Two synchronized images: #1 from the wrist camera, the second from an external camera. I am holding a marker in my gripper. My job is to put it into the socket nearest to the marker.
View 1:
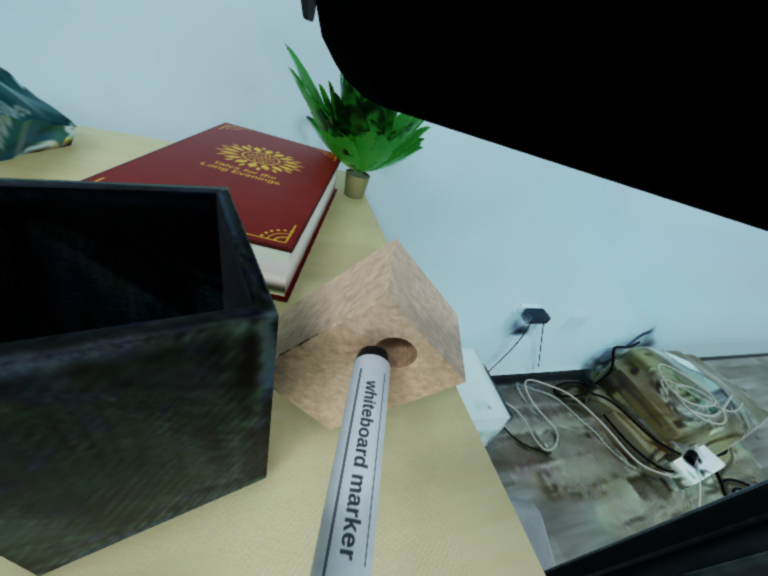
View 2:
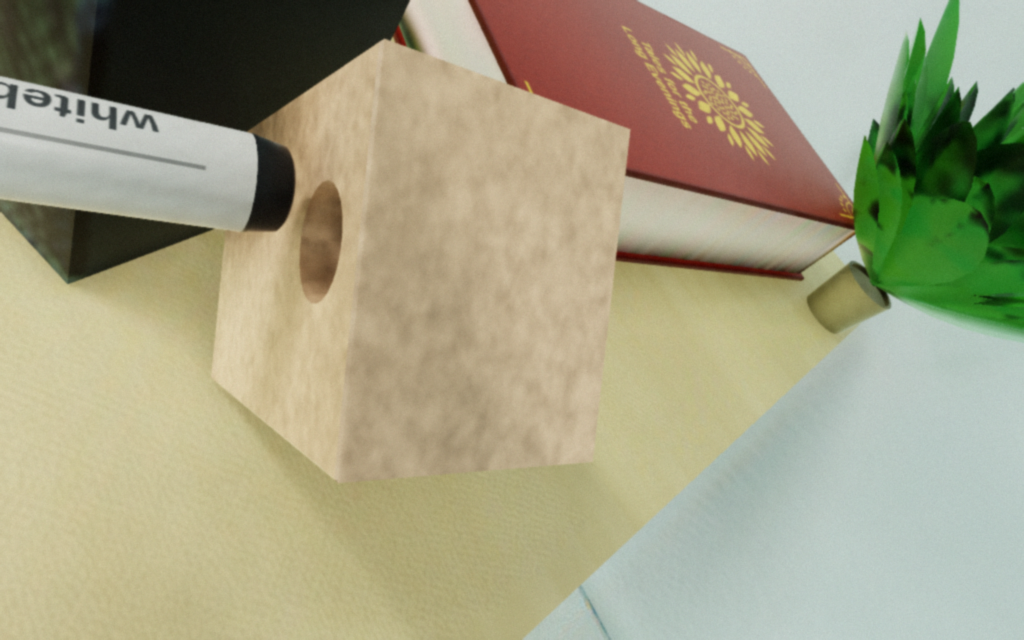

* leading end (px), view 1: (373, 355)
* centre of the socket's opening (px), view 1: (395, 353)
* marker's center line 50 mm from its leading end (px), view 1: (356, 470)
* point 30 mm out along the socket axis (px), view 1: (389, 410)
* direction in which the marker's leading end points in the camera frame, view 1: [0.09, -0.59, 0.80]
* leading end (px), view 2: (284, 190)
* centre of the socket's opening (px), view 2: (319, 242)
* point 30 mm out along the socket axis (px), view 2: (108, 210)
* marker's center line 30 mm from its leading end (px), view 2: (70, 151)
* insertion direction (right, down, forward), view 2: [0.80, 0.07, 0.59]
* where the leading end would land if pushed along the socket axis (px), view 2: (313, 195)
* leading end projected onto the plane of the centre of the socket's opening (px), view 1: (375, 347)
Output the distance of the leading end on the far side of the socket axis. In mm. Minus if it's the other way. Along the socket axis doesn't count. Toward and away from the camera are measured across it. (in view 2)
6.5
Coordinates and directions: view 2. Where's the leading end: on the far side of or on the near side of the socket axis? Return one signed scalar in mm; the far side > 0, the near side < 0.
6.5
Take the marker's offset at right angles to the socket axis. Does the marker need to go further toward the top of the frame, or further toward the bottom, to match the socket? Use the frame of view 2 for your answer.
Further toward the bottom
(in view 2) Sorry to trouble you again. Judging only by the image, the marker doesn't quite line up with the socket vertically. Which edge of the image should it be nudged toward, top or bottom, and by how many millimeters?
Bottom, 7.7 mm
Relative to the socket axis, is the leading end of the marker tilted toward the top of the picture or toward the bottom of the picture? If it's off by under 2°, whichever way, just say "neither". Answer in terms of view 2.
neither
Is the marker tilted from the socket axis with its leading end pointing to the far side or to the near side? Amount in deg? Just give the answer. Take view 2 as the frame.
far side, 1°
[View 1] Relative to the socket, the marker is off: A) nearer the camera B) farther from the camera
A
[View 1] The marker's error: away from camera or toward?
Toward the camera.
